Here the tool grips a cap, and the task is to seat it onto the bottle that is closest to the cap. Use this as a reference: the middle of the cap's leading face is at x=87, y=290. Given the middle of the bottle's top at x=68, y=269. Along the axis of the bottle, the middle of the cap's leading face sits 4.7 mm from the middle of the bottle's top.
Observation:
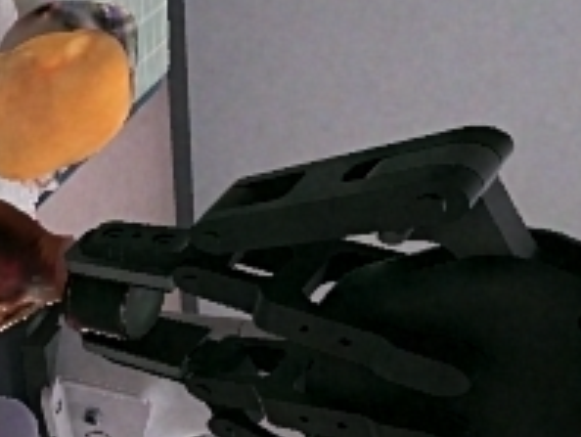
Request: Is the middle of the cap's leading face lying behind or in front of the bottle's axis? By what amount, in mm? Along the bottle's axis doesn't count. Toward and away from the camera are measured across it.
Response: Hard to tell from this view: probably between 2 mm behind and 16 mm behind. I'd look again from closer, or from another side.
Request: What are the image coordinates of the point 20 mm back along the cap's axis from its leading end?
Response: x=142, y=300
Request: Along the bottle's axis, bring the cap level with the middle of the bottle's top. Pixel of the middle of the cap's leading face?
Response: x=74, y=289
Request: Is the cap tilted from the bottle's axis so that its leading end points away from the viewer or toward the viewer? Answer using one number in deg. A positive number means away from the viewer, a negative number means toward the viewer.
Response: +11
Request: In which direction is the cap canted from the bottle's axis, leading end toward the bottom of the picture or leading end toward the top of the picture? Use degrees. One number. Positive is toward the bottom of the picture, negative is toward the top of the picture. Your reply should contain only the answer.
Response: -8
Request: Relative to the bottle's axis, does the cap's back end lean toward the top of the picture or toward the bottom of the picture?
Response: down
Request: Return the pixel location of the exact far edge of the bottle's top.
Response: x=80, y=270
